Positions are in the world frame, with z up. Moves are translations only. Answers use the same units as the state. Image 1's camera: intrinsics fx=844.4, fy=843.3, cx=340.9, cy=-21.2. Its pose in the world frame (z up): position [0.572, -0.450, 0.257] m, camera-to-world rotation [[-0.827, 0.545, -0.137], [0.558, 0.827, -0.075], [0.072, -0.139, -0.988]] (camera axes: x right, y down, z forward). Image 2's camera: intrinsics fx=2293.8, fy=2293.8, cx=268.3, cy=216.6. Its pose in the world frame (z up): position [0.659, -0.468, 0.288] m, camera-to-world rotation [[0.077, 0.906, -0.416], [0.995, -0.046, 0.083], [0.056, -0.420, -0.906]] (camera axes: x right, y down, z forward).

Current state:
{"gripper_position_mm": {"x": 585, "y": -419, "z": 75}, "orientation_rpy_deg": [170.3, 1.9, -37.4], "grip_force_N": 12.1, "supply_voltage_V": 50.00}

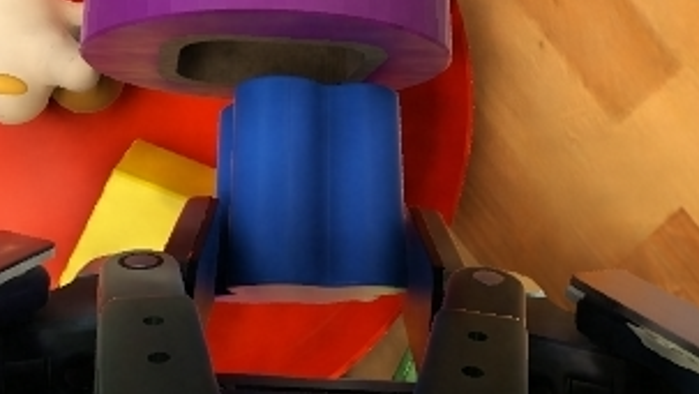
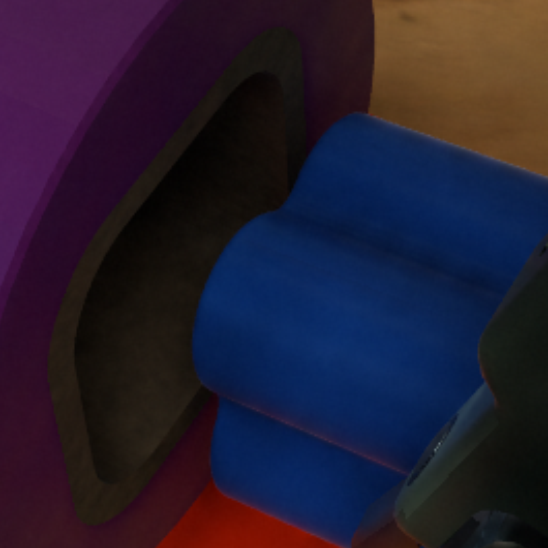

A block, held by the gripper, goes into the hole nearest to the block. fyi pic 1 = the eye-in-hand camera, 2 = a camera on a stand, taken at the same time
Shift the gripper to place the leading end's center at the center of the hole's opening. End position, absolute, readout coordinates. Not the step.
{"x": 587, "y": -430, "z": 88}
